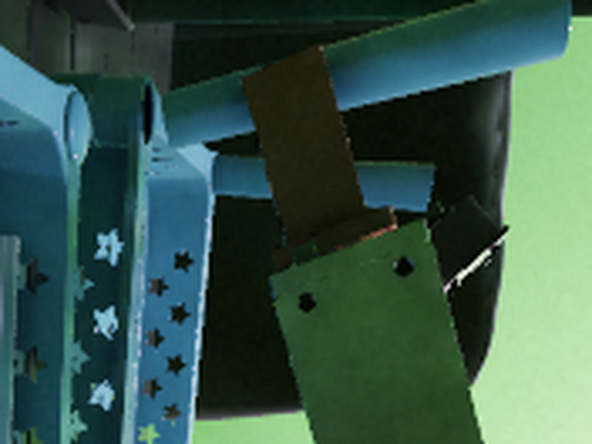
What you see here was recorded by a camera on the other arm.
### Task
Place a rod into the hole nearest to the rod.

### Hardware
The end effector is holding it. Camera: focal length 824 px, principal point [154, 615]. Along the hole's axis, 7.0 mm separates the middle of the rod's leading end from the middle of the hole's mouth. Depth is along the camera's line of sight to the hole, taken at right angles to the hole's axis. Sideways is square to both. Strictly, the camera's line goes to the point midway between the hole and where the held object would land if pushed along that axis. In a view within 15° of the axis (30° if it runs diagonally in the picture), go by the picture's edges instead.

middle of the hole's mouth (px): [148, 113]
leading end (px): [164, 123]
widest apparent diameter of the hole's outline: 63 px
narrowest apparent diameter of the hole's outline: 12 px
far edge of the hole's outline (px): [154, 113]
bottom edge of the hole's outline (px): [147, 144]
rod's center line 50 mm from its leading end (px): [306, 86]
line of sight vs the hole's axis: 77.0°
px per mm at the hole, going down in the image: 3.3
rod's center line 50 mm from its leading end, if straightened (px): [305, 130]
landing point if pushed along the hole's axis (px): [145, 122]
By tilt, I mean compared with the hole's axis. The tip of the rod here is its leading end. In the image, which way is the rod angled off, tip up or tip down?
Tip down
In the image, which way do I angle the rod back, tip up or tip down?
Tip up
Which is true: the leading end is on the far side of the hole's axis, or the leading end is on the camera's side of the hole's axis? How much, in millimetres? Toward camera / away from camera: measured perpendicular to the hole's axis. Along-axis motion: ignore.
Unclear from this view: probably between 15.0 mm to the camera's side and 8.0 mm to the far side. I'd look again from closer, or from another side.
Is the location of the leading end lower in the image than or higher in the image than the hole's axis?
lower
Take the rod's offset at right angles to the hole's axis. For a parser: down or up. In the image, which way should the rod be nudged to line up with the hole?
up
